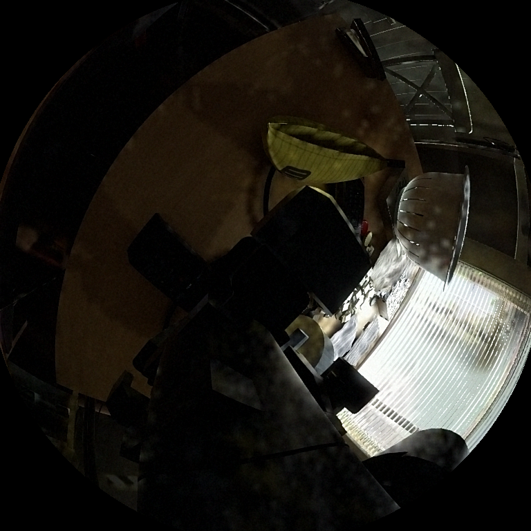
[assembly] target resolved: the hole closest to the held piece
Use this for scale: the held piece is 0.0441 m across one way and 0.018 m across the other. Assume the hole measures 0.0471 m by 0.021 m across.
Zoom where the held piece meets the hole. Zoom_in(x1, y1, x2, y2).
zoom_in(130, 180, 360, 410)
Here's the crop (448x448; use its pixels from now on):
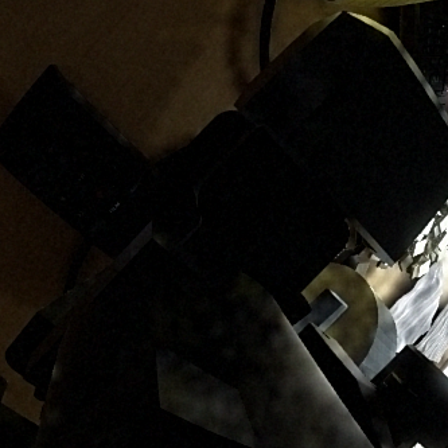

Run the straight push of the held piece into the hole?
Not yet. Swing the held piece's rear end 10° toward the viewer, pivoting on its leading end. Turn it 9° anticlockwise, as seen from its rear end. Move the held piece 9.3 mm toward the top of the picture and 14.1 mm toward the viewer. Then guide it straight in.

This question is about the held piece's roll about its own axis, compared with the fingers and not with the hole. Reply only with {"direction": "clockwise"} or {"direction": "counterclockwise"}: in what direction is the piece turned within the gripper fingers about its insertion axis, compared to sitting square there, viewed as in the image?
{"direction": "clockwise"}

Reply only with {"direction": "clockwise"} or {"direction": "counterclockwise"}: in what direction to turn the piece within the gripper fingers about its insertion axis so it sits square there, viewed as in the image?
{"direction": "counterclockwise"}

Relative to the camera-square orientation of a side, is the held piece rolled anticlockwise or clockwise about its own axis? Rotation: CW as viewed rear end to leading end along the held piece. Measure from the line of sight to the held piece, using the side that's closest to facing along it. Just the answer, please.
clockwise
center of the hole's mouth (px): (308, 324)
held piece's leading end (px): (280, 323)
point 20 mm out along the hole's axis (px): (292, 312)
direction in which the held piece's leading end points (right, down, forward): [0.62, 0.66, 0.43]
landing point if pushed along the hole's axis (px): (283, 325)
